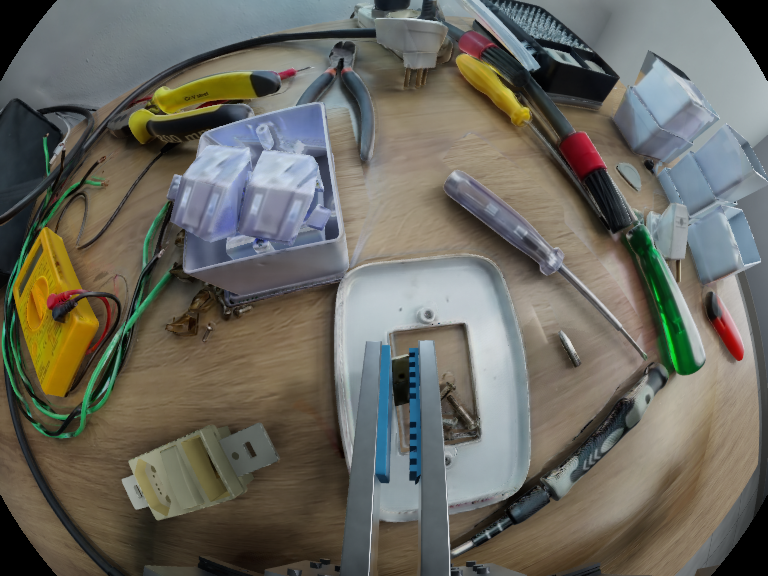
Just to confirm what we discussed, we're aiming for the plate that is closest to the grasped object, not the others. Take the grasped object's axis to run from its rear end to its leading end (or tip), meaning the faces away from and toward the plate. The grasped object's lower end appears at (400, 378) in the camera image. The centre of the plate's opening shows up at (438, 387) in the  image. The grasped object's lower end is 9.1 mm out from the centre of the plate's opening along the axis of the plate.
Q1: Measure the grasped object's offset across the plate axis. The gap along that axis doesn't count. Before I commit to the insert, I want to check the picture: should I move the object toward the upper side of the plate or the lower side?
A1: Move it toward the lower side in the picture.

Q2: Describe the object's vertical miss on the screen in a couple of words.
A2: Too far up

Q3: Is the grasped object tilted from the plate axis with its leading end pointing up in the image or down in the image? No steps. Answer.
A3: up

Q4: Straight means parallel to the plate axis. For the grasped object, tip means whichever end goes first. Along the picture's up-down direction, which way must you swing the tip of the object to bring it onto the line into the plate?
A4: Downward
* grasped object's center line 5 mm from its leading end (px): (401, 380)
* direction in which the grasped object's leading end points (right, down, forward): [-0.01, 0.14, 0.99]
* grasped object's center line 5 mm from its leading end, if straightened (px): (402, 378)
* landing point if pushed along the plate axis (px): (399, 378)
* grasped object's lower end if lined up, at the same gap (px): (442, 388)
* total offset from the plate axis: 18.8 mm
